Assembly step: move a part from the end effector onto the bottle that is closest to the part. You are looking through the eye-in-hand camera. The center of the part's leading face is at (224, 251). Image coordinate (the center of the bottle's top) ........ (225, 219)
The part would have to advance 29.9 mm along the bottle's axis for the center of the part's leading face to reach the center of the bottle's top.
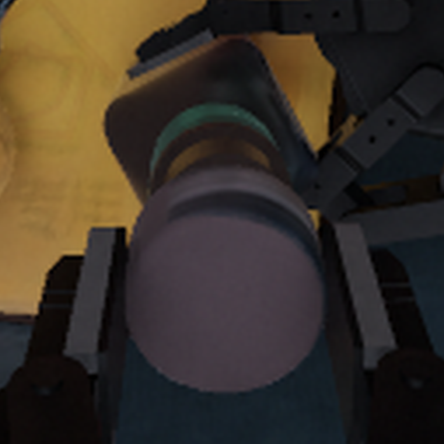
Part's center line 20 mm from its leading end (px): (226, 306)
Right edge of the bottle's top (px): (291, 209)
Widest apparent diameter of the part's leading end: 190 px
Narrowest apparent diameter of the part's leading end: 171 px
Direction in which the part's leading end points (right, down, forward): [-0.02, -0.23, 0.97]
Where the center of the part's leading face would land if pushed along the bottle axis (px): (219, 211)
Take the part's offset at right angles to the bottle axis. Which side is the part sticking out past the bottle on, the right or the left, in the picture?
left
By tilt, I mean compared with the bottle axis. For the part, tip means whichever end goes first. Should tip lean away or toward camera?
away
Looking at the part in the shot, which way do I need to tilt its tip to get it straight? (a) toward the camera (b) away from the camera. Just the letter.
b
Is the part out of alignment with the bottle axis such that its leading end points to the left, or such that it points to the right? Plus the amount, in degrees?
Right, 2.8 degrees
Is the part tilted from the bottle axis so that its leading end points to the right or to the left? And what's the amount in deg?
Right, 2.8 degrees
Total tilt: 11.5 degrees
